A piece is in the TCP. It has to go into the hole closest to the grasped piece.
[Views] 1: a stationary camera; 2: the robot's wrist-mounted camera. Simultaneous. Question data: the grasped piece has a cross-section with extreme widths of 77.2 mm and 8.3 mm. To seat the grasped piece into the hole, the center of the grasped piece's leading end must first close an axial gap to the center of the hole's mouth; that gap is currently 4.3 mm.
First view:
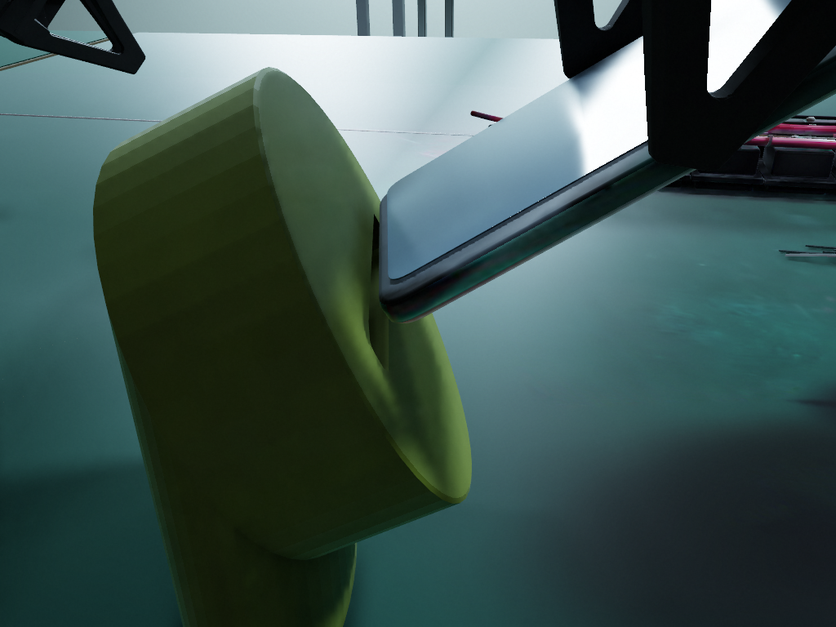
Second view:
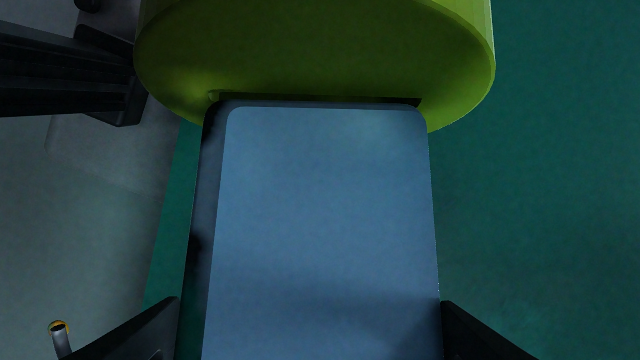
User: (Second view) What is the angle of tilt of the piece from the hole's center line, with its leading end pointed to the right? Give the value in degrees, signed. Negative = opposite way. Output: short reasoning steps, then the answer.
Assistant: Leading end at x=315, y=104
50 mm back along its center line: x=311, y=244
If it were straight, that would be at x=310, y=245
The difference has a component of 0.9 px to the right
At about 3.09 px/mm, that's 0.9 / 3.09 = 0.3 mm
Its tail end leans asin(0.3 / 50) = 0° that way
So: 0
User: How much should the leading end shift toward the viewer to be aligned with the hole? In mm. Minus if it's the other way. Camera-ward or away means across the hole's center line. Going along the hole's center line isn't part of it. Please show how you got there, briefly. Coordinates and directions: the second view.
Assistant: The second view: leading end at x=315, y=104, hole at x=314, y=100
The first view: leading end at x=383, y=255, hole at x=380, y=282
Let g be the gap along the axis, d the offset away from the second view's camera, and s the offset to the right in the second view
s ≈ 0.2 mm
In the second view it looks 1.1 mm out along the axis: 0.91 g + 0.42 d = 1.1
In the first view it looks -6.2 mm across the axis (down is positive): 0.92 d - 0.39 s = -6.2
Solving: g = 4.3 mm, d = -6.7 mm
So: -6.7
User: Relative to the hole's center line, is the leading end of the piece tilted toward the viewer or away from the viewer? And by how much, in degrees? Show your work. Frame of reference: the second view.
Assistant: If it were straight, the piece would be seen about 66° from end-on
It's seen about 61° from end-on
Its tail end leans 66 - 61 = 5° toward the viewer, so its leading end points away from the viewer
So: 5° away
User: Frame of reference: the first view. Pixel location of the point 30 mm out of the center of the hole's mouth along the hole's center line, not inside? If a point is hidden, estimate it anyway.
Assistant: x=480, y=236
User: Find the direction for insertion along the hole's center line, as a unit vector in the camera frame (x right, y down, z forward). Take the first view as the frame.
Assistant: [-0.90, 0.39, 0.18]
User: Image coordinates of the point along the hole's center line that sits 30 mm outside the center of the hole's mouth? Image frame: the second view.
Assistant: x=312, y=178
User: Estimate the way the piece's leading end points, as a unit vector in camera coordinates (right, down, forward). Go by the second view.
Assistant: [0.02, -0.95, 0.31]
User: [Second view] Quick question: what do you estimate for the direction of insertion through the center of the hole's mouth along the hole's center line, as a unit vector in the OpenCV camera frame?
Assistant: [0.03, -0.98, 0.22]
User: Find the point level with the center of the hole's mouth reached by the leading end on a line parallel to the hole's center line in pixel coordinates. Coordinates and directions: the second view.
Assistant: x=315, y=93
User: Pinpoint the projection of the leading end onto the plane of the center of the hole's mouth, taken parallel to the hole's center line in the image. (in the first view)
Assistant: x=369, y=261
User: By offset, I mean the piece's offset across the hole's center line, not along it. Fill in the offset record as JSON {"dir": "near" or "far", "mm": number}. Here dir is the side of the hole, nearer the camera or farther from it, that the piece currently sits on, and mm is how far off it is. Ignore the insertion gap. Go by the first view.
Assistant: {"dir": "near", "mm": 2.3}
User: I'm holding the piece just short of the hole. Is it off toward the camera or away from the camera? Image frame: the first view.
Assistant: It's off toward the camera.
